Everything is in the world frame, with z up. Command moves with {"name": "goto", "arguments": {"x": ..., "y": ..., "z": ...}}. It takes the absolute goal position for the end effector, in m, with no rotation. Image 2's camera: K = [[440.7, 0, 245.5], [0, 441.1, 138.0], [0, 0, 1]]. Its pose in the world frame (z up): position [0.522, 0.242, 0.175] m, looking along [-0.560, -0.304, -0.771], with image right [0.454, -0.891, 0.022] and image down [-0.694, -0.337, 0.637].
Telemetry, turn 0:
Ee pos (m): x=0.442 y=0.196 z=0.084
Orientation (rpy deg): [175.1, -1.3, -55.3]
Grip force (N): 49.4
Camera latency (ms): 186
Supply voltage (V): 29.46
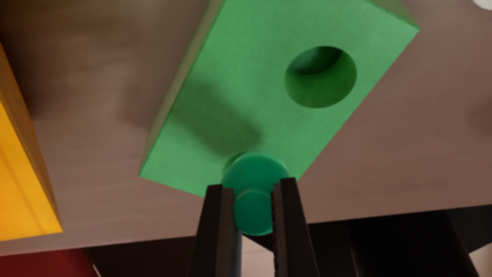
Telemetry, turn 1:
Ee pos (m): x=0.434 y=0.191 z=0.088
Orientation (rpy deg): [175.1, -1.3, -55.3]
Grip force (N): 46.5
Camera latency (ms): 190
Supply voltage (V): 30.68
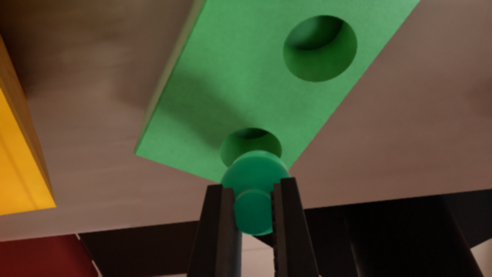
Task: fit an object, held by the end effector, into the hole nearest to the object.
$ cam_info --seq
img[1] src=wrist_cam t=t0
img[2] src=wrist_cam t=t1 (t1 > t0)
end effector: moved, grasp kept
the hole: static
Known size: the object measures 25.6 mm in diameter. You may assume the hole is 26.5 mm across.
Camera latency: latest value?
190 ms
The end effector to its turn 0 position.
{"name": "goto", "arguments": {"x": 0.442, "y": 0.196, "z": 0.084}}
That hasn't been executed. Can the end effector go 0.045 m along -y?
{"name": "goto", "arguments": {"x": 0.434, "y": 0.146, "z": 0.088}}
